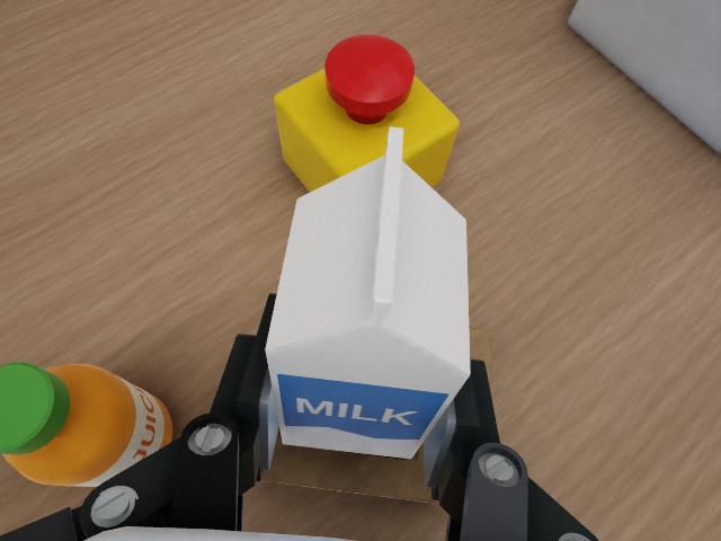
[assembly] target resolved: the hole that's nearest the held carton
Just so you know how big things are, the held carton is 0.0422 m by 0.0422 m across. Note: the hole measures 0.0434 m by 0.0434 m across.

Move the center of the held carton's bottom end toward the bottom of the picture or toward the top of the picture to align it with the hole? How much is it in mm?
2.0 mm up
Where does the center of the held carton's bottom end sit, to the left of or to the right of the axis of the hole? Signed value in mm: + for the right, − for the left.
-4.8
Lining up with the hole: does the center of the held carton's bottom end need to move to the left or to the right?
Right
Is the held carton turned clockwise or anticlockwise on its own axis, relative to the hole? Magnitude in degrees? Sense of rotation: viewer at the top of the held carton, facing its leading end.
1.0 degrees anticlockwise
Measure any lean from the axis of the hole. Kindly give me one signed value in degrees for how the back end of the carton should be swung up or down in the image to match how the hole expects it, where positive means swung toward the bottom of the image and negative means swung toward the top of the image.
+9.4°
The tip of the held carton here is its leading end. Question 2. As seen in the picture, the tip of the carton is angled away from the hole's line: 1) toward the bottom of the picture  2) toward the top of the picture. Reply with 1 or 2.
1
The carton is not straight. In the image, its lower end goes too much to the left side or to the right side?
left
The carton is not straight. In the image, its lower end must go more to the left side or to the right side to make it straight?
right
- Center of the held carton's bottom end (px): x=353, y=389
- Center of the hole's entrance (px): x=365, y=392
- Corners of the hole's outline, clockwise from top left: x=316, y=329, x=426, y=344, x=418, y=461, x=297, y=445
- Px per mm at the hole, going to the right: 2.7
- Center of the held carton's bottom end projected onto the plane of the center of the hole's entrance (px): x=352, y=397
